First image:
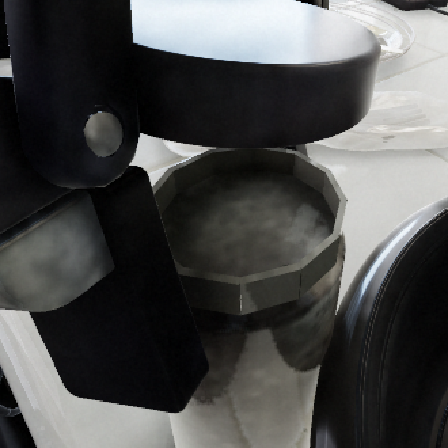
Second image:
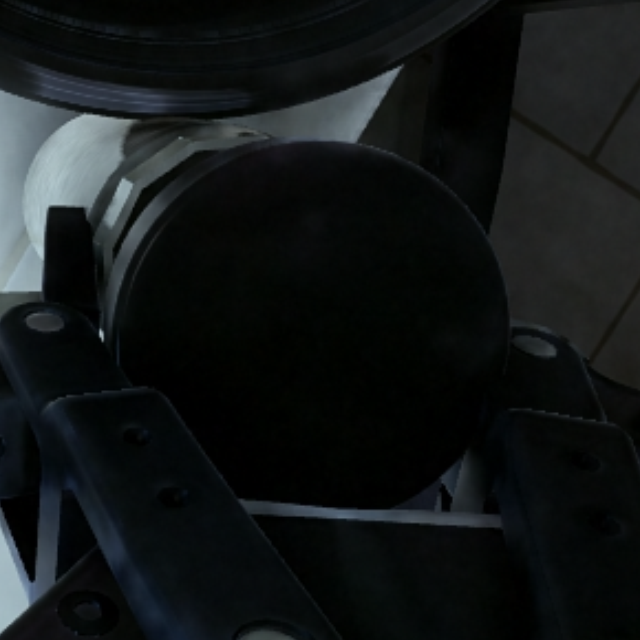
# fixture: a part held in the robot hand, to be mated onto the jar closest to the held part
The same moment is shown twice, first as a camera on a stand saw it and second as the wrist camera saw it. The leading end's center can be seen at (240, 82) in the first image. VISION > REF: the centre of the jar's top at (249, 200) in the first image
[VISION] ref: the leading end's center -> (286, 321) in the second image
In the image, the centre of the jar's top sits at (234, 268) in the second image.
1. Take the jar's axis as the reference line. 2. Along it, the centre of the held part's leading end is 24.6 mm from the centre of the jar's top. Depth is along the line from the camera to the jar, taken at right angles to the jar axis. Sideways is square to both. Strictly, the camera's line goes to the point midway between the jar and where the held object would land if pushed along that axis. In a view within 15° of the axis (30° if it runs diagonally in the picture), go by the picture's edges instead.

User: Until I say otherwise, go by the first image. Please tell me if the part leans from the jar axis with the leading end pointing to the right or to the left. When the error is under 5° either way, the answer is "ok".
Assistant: ok
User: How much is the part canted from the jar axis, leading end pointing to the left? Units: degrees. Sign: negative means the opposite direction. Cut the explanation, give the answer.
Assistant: 3
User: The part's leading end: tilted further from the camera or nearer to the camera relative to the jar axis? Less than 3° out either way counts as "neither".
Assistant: nearer
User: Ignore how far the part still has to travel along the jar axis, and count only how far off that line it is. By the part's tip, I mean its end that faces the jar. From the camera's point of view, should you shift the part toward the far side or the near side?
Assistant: The near side
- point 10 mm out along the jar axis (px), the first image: (248, 159)
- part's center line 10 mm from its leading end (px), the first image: (243, 24)
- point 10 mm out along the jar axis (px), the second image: (257, 282)
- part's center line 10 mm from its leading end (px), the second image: (310, 341)
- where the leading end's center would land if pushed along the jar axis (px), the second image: (224, 281)
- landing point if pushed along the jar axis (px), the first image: (242, 194)
